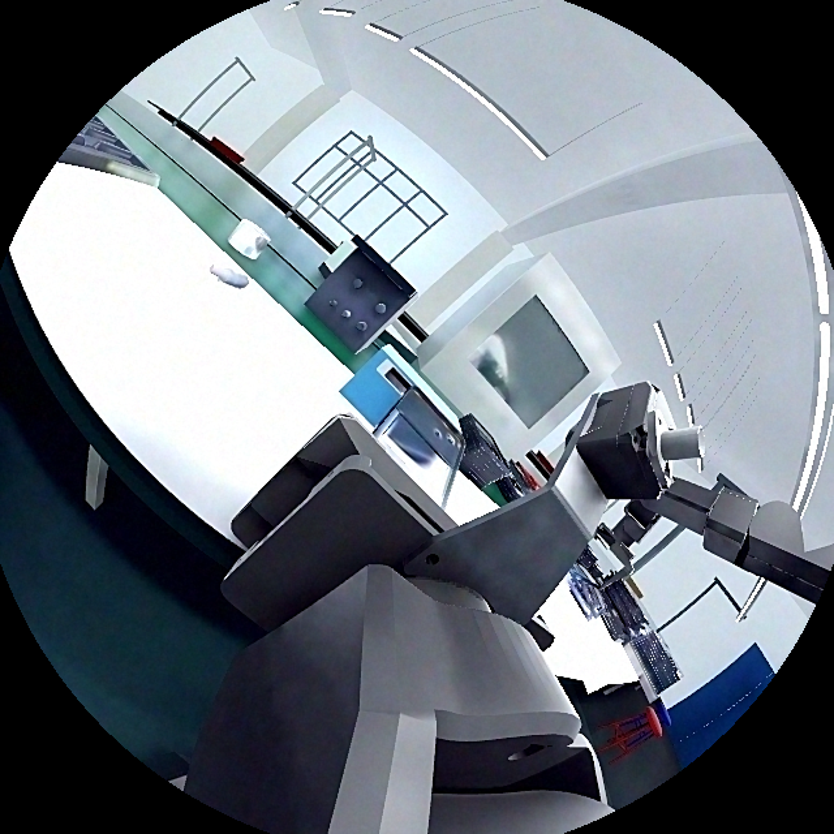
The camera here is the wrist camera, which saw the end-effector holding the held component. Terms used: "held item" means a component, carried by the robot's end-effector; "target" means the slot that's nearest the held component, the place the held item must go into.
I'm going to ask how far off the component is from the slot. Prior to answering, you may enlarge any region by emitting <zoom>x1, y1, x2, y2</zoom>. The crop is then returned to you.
<zoom>350, 340, 540, 530</zoom>
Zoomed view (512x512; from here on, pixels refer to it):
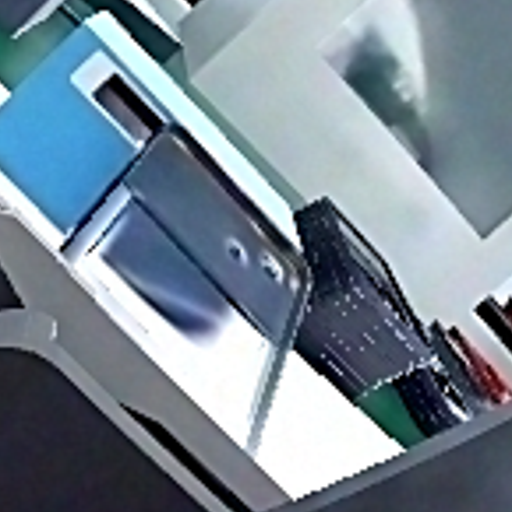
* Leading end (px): (239, 198)
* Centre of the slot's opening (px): (181, 165)
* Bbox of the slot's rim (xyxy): [89, 70, 268, 254]
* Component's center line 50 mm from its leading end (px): (202, 271)
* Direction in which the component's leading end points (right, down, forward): [0.29, -0.45, 0.85]
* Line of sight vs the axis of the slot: 15 deg
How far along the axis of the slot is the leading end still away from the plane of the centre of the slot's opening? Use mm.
Unclear when looking along the axis: probably 7 to 38 mm. A side view would settle it.
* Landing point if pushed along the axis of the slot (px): (238, 189)
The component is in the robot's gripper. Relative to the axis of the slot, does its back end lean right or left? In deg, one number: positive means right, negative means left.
-15
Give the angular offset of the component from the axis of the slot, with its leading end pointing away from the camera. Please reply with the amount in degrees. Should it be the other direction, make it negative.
-10
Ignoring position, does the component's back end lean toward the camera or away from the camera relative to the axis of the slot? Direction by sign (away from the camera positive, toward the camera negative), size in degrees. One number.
10
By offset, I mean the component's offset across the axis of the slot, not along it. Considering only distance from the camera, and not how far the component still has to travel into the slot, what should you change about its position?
Move it closer to the camera
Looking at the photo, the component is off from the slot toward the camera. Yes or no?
No
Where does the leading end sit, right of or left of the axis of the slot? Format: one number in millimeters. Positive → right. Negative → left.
21.1
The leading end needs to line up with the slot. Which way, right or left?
Left
